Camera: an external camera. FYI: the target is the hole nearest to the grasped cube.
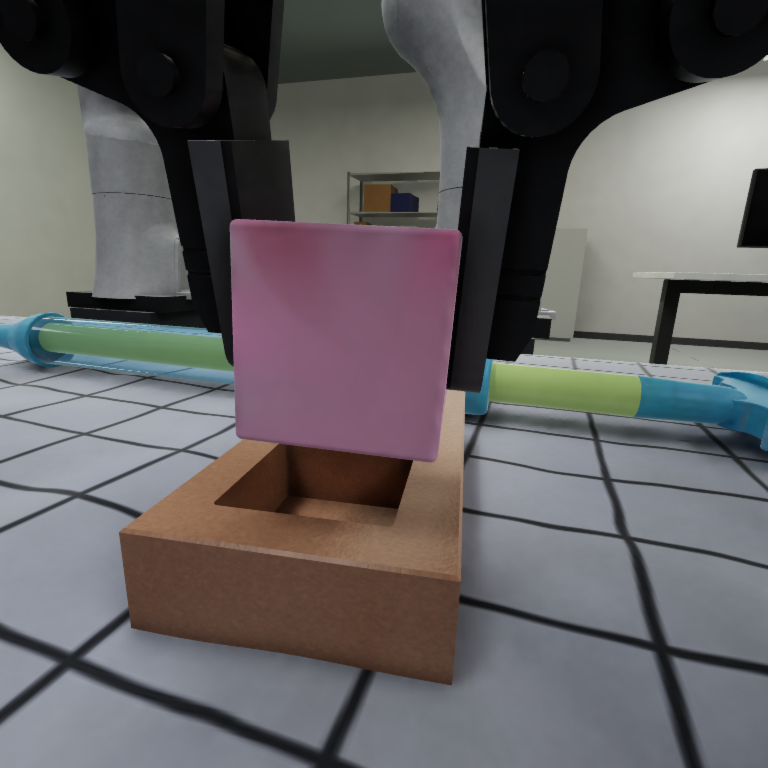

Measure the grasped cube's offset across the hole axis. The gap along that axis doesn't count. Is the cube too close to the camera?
Yes.

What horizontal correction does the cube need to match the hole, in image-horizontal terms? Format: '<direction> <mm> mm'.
left 5.8 mm

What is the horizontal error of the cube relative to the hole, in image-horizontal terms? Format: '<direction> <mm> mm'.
right 5.8 mm

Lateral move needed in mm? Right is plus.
-5.8 mm

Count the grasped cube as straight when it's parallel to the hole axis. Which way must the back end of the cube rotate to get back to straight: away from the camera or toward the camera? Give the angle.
Away from the camera, 2°
